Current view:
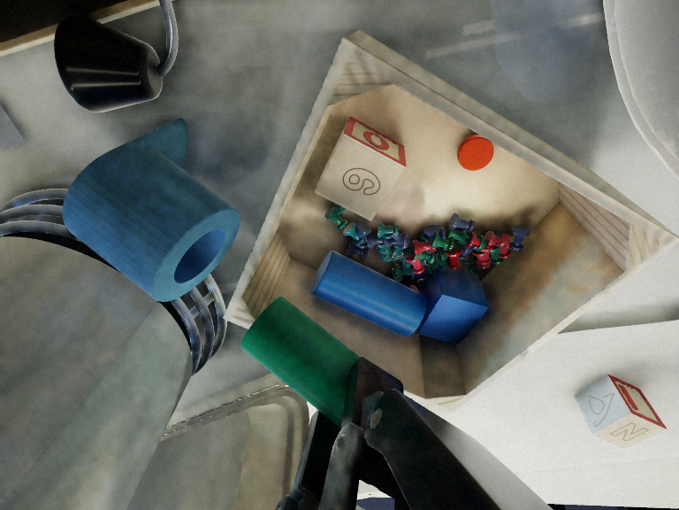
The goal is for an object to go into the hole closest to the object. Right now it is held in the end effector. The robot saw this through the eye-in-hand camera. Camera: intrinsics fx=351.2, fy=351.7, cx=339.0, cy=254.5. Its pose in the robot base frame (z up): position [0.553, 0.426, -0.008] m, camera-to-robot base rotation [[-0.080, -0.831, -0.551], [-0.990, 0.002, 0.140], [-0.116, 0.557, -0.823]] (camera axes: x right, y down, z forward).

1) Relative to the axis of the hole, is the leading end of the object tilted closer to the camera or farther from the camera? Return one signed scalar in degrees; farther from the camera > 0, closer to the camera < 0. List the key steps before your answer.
If it were straight, the object would be seen about 82° from end-on
It's seen about 81° from end-on
Its tail end leans 82 - 81 = 1° closer to the camera, so its leading end points farther from the camera
Final answer: 1
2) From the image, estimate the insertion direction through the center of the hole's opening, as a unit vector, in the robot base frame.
[0.52, 0.80, -0.30]
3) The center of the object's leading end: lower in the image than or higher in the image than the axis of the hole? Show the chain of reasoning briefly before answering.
Leading end at (261, 320), hole at (201, 256)
Gap along the axis ≈ 38.0 mm
Pushed straight in, it lands at (194, 268)
Its miss has a component of 14.0 px down in the image
Scale that way ≈ 2.36 px/mm
Offset = 14.0 / 2.36 = 5.9 mm
Final answer: lower
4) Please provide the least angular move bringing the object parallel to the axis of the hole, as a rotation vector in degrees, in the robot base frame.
[1, -1, 0]
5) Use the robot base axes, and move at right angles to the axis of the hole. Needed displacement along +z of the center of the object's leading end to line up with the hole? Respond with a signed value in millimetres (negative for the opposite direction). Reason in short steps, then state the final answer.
Move down in the image ≈ -5.9 mm, along [-0.45, 0.55, 0.70]
Move farther from the camera ≈ -3.6 mm, along [-0.73, 0.23, -0.64]
z: -5.9 × 0.7 + -3.6 × -0.64 = -1.8 mm
Final answer: -1.8
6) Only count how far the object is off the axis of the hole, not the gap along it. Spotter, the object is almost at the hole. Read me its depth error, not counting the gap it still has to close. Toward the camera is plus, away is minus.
-3.6 mm
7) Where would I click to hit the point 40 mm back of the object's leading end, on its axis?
(334, 378)
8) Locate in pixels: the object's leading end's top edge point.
(281, 295)
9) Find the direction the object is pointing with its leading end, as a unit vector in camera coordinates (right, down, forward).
[-0.80, -0.60, 0.09]
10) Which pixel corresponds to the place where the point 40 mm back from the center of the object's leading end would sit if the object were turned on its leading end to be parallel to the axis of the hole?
(334, 377)
